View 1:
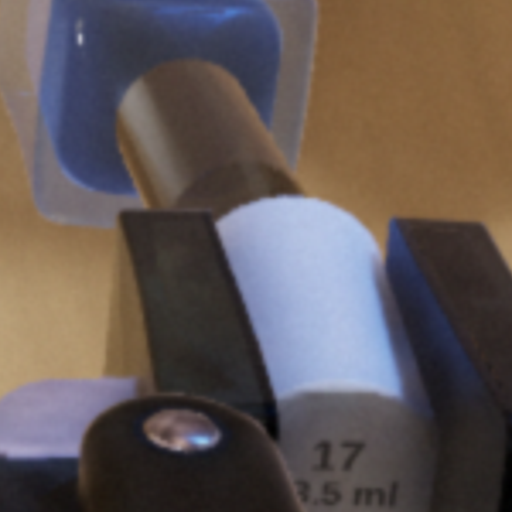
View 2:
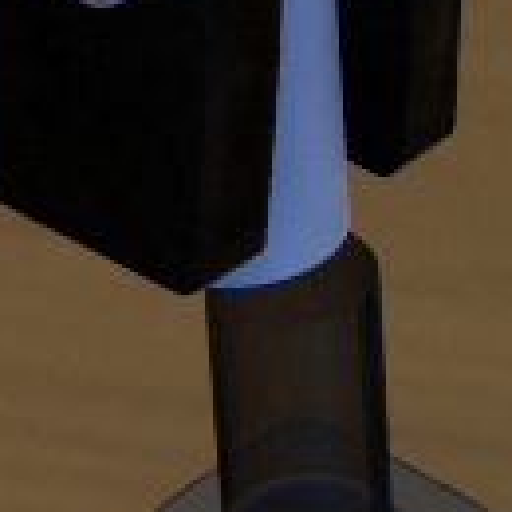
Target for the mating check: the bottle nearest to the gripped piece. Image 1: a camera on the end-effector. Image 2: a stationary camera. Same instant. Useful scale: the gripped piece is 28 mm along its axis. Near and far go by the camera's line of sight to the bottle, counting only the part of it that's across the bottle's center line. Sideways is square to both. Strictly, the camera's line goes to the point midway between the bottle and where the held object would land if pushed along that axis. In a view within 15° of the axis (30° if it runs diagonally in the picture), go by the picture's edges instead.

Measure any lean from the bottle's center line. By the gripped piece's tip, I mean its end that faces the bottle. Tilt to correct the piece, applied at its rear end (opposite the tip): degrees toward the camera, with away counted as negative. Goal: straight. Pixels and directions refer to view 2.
7°
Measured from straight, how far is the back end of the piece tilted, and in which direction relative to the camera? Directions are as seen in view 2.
7°, away from the camera
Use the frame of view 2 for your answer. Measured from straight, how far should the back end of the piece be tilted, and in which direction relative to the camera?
7°, toward the camera
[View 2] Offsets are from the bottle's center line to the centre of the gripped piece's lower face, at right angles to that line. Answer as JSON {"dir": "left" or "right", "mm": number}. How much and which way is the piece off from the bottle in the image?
{"dir": "left", "mm": 4.0}
